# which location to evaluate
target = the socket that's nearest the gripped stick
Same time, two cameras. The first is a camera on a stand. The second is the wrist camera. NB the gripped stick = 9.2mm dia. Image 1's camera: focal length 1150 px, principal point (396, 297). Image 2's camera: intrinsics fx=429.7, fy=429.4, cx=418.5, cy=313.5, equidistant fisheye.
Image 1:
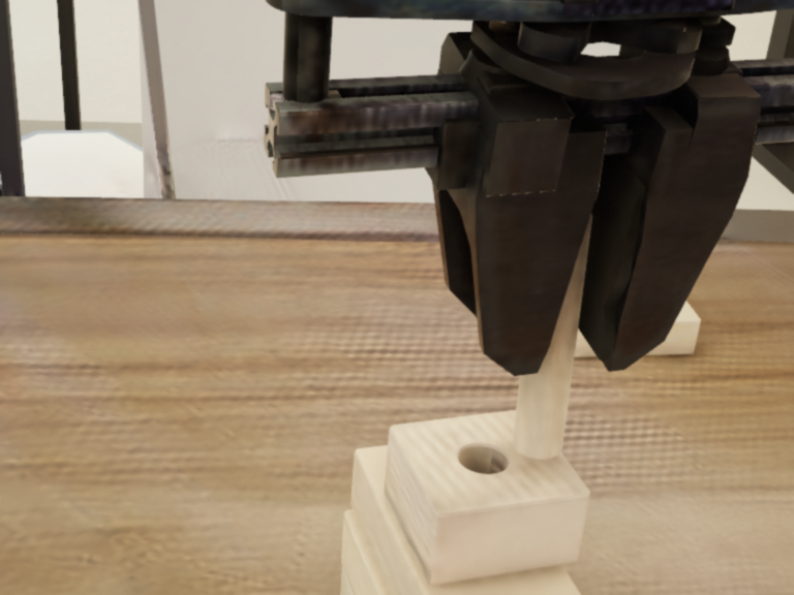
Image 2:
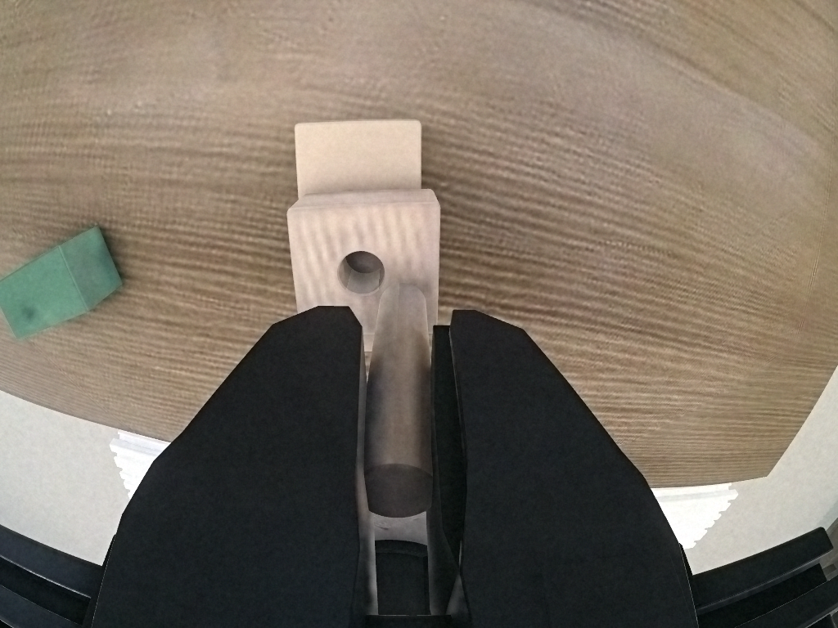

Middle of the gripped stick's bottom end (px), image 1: (537, 446)
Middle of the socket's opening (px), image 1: (483, 457)
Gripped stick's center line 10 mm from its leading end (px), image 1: (542, 400)
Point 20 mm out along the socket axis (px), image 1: (495, 366)
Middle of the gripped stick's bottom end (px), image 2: (402, 303)
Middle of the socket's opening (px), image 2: (361, 274)
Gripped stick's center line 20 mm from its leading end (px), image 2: (400, 356)
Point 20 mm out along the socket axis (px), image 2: (351, 319)
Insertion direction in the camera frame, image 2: [-0.04, -0.45, 0.89]
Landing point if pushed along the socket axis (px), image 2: (402, 294)
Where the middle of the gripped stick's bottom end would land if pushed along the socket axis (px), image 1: (534, 465)

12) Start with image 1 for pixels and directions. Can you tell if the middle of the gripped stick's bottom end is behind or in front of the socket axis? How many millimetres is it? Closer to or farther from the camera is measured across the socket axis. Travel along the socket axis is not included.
0.3 mm in front

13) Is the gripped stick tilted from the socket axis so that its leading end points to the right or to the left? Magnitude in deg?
1.6° right

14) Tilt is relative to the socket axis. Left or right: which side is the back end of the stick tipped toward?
Left
